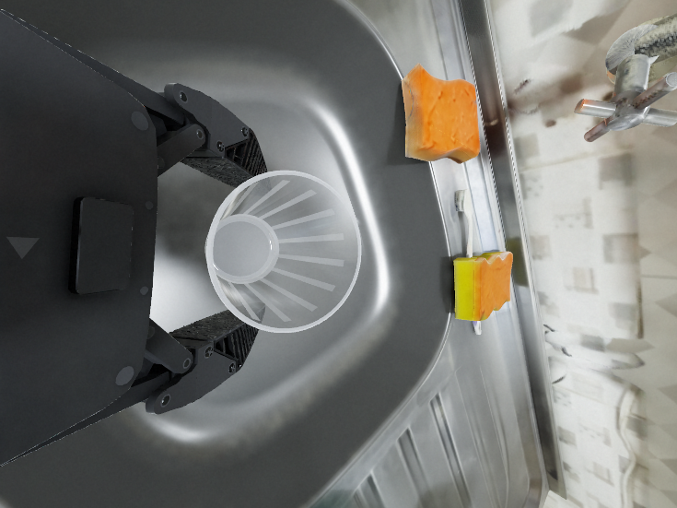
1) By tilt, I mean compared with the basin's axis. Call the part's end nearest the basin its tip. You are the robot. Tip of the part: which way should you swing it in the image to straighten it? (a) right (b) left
a

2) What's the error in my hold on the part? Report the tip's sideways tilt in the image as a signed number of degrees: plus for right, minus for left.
-1.8°

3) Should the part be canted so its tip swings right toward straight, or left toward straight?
Right

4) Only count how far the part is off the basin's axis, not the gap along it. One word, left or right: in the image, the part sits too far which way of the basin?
left

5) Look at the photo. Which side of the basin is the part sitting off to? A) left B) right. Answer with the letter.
A

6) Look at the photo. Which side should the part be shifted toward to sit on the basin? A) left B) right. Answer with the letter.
B
